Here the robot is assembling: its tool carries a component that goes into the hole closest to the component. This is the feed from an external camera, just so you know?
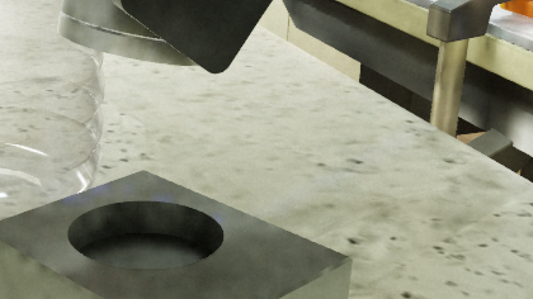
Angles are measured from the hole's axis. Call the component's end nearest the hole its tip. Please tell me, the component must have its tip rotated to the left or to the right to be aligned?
To the right.
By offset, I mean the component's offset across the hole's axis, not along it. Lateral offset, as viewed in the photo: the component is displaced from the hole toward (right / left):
Left
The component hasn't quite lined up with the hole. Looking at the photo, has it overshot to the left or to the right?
It has overshot to the left.
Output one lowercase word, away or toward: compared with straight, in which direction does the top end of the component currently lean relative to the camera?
away
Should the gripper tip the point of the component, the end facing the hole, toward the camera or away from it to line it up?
Away from it
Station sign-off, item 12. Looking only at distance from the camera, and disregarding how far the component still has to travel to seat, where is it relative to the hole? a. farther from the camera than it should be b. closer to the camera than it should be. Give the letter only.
b
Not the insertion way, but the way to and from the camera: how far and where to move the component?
1.2 mm farther from the camera
